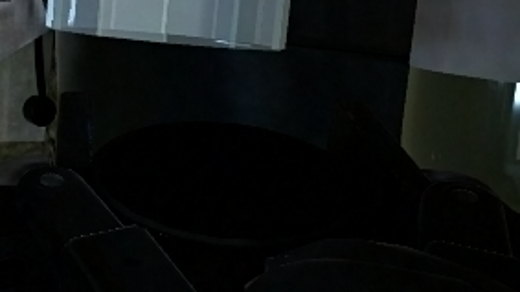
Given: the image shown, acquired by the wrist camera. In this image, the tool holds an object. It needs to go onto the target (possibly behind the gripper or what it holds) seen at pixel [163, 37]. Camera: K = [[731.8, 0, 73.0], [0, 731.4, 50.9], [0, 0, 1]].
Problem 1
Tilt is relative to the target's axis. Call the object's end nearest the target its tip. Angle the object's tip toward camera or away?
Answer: away
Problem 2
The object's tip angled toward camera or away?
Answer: toward
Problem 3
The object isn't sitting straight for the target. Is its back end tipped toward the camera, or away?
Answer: Away
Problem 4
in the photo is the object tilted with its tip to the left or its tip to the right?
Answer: left
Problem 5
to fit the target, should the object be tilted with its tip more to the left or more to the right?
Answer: right
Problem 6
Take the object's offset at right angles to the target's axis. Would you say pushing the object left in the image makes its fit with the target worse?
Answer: No
